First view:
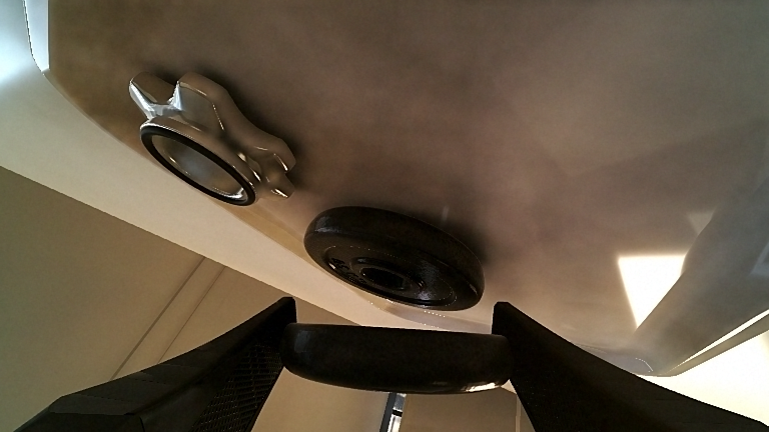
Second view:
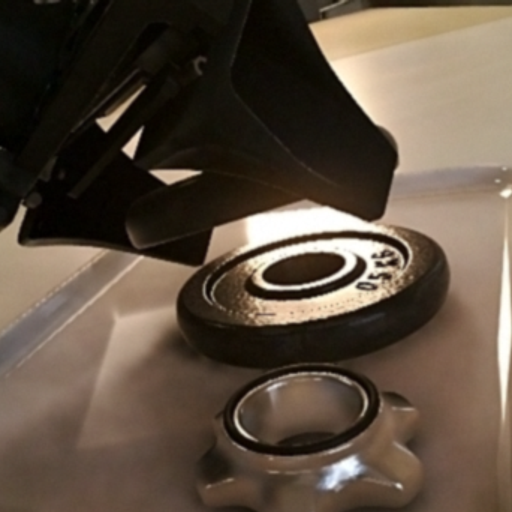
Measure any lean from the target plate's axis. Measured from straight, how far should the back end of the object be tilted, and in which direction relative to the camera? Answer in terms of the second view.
15.2°, toward the camera

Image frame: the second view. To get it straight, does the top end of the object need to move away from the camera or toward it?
Toward

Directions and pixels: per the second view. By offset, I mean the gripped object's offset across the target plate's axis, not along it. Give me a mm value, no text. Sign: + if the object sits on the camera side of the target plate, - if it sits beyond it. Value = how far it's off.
-6.5

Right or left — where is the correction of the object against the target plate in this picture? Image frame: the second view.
Right

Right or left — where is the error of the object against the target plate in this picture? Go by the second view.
Left

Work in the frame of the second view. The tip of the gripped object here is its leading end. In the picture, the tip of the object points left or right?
right
